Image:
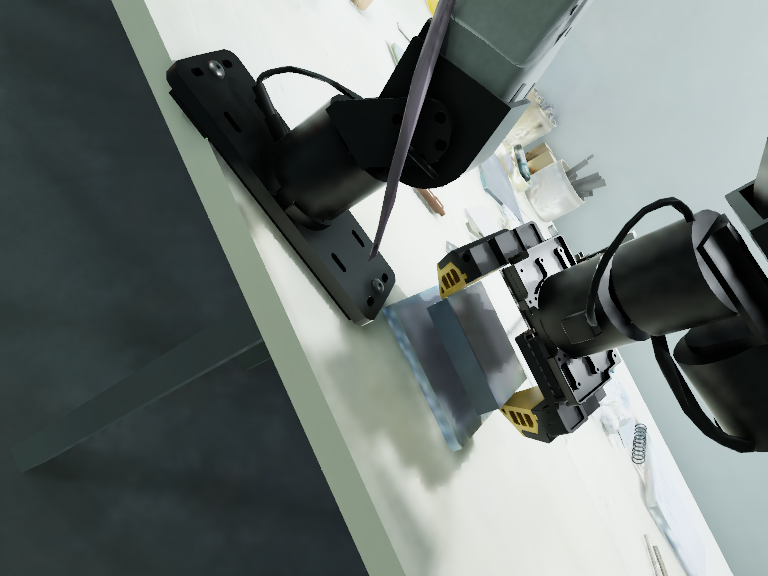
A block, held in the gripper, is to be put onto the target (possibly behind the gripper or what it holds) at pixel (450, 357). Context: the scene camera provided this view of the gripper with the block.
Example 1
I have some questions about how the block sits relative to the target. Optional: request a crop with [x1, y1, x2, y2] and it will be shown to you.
[270, 220, 590, 540]
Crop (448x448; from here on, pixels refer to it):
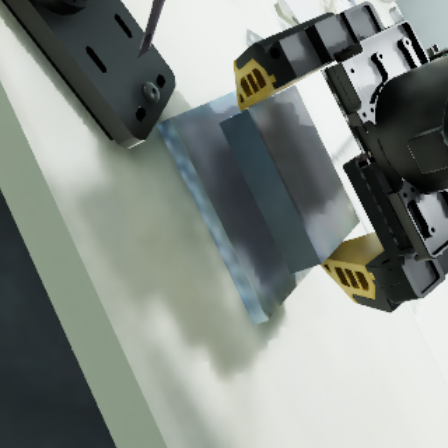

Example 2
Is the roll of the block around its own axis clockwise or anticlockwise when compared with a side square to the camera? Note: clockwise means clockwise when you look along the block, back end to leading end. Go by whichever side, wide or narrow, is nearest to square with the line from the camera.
anticlockwise

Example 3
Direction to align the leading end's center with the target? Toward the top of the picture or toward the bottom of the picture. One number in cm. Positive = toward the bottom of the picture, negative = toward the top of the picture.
0.10

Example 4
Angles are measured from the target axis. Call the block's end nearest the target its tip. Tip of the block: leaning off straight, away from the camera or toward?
Away

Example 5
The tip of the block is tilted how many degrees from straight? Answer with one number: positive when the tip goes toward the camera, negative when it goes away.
-4°

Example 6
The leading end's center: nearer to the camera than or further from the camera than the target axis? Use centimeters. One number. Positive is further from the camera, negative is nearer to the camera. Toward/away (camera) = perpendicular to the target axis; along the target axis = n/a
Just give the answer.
0.92
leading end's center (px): (279, 179)
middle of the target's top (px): (252, 192)
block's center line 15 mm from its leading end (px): (300, 170)
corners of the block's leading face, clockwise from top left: (217, 120), (268, 97), (333, 231), (290, 273)
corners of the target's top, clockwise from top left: (168, 116), (239, 88), (323, 256), (268, 321)
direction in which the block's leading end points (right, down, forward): [-0.74, 0.39, 0.55]
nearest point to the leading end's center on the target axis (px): (273, 183)
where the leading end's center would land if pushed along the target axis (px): (258, 188)
